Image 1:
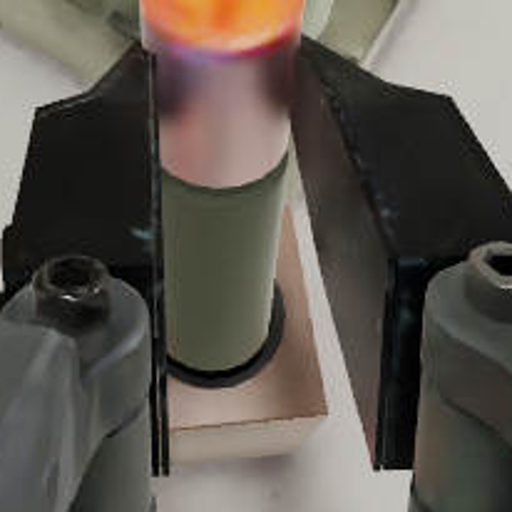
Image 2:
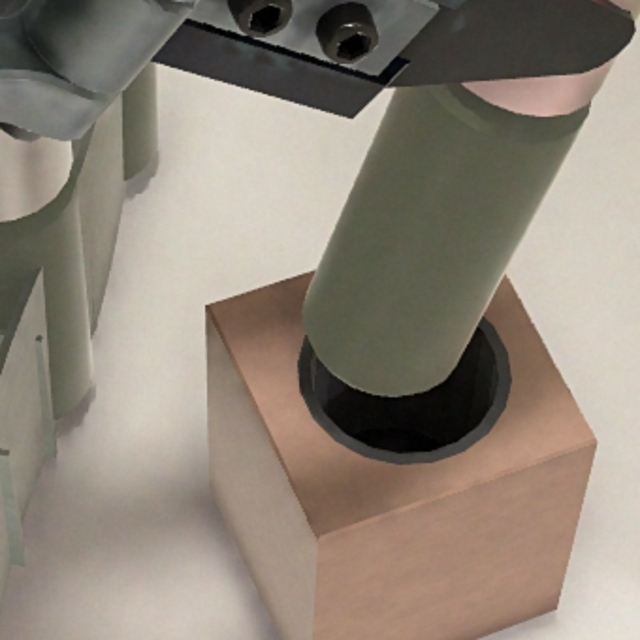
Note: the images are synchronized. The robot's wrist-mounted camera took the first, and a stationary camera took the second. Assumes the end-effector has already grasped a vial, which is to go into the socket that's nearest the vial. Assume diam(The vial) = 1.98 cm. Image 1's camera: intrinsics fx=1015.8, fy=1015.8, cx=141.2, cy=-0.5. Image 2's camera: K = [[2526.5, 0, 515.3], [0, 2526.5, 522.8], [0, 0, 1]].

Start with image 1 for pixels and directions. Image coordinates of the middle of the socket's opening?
[210, 310]
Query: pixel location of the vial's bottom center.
[209, 320]
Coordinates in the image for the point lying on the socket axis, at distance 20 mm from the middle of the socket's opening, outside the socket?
[217, 278]
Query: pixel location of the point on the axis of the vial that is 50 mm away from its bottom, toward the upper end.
[217, 132]
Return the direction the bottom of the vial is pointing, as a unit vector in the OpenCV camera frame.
[0.03, 0.73, 0.69]
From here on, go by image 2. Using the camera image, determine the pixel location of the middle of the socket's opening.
[404, 372]
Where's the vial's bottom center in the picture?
[377, 337]
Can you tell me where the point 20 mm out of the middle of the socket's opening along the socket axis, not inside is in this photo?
[414, 281]
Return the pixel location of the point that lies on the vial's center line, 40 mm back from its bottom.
[484, 115]
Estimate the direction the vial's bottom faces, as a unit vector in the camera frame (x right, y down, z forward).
[-0.33, 0.55, 0.77]
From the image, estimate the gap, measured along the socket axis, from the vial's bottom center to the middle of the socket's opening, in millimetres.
8 mm
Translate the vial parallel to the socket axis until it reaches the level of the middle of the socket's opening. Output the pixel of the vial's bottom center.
[373, 374]
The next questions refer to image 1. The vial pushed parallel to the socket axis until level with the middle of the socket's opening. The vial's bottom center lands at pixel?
[207, 332]
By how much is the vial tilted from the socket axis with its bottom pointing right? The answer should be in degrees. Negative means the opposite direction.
1
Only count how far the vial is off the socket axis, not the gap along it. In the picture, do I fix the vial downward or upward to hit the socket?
Fix it upward in the picture.
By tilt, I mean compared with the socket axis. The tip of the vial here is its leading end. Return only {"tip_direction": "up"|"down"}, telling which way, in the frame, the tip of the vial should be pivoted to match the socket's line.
{"tip_direction": "up"}
